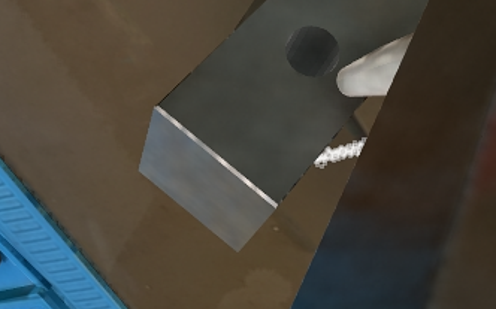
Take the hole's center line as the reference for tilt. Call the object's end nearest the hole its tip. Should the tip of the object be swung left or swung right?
It should be swung right.

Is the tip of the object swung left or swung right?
It's swung left.

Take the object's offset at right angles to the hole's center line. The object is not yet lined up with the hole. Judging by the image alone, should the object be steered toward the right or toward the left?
Toward the left

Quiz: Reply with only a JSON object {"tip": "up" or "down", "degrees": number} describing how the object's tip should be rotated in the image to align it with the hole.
{"tip": "down", "degrees": 10}

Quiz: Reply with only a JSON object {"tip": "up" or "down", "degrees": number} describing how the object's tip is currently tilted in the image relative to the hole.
{"tip": "up", "degrees": 10}

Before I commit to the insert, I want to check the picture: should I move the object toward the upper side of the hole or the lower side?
Move it toward the upper side in the picture.

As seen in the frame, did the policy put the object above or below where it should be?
Below
